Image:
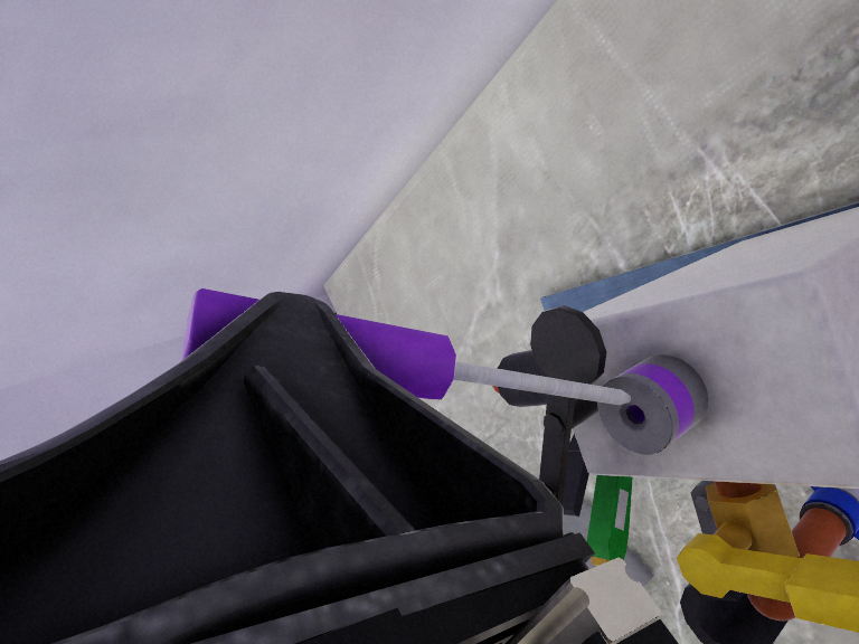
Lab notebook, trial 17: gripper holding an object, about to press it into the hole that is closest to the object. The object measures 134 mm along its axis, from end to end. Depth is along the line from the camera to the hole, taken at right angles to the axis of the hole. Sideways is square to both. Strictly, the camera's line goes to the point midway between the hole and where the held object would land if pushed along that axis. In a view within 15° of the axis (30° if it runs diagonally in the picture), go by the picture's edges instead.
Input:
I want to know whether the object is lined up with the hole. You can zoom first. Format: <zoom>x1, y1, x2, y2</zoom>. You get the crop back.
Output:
<zoom>530, 300, 690, 460</zoom>
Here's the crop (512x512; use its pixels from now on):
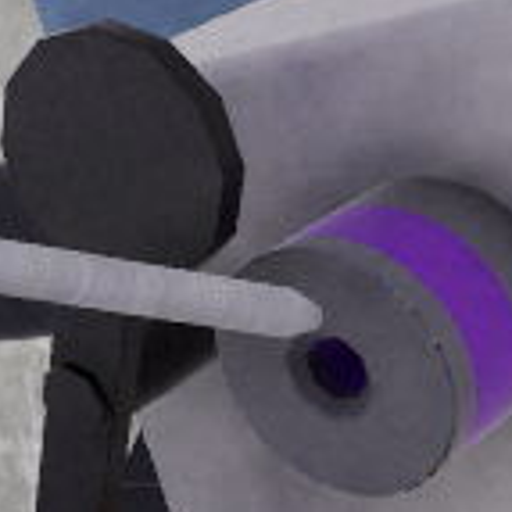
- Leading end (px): (313, 317)
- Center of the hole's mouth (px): (328, 373)
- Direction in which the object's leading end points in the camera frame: [0.88, 0.18, 0.45]
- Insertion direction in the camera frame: [0.77, -0.28, 0.58]
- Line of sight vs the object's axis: 43 degrees
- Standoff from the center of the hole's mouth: 5.3 mm
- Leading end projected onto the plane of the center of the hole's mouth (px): (342, 298)
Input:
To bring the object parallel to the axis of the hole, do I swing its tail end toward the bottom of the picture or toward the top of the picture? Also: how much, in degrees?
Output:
28 degrees down
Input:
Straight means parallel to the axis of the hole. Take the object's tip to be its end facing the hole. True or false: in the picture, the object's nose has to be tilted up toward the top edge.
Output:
True
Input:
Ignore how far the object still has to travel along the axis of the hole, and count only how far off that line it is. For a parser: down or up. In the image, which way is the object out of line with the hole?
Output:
up
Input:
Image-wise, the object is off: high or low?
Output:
High
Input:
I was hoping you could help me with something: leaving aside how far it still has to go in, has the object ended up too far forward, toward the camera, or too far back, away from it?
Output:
forward
